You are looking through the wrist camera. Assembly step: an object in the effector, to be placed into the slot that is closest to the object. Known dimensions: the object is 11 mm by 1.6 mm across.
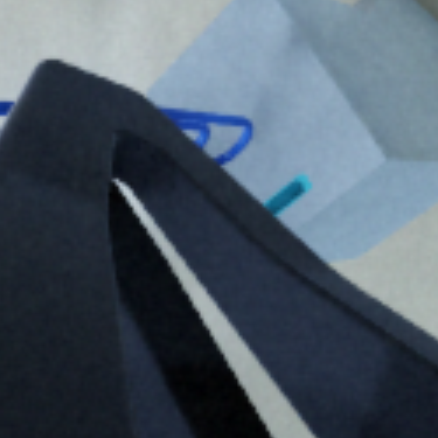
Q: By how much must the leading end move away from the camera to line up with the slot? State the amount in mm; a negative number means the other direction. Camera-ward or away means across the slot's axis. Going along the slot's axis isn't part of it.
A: -4
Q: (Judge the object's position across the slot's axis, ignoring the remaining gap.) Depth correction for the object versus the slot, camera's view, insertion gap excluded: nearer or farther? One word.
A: nearer
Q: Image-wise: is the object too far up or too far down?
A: Too far up
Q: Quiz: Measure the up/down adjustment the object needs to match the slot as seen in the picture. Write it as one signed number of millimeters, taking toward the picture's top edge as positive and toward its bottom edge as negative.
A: -9 mm
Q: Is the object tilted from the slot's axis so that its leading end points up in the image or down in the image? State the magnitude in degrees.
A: 1° up
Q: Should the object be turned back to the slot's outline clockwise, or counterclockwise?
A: clockwise
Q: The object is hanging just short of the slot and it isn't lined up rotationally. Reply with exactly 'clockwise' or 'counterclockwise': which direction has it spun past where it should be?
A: counterclockwise
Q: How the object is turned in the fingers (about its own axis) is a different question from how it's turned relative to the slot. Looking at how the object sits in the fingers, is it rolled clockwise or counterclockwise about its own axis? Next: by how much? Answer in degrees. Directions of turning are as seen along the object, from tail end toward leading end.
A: 1° clockwise
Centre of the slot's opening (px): (275, 205)
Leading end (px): (243, 145)
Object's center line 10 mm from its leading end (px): (202, 142)
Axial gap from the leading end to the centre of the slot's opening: 3 mm
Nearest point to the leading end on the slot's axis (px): (265, 205)
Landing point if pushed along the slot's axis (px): (253, 145)
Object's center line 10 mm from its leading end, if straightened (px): (202, 141)
